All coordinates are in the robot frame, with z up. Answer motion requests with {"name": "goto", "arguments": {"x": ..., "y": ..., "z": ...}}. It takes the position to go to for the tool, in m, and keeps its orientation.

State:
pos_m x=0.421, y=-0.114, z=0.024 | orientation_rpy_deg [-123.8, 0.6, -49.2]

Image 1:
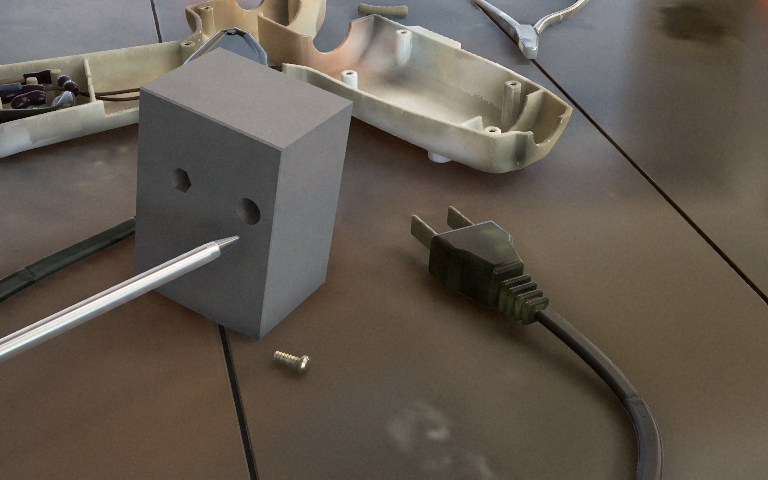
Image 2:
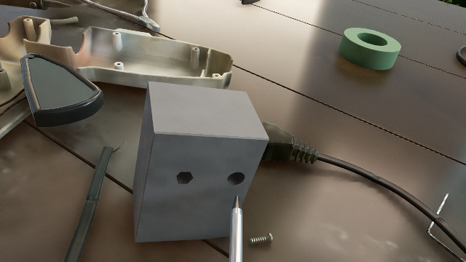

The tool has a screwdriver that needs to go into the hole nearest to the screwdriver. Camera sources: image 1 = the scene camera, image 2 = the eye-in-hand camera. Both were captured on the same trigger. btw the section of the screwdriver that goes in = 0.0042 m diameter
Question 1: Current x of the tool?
0.421
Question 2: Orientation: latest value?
[-123.8, 0.6, -49.2]
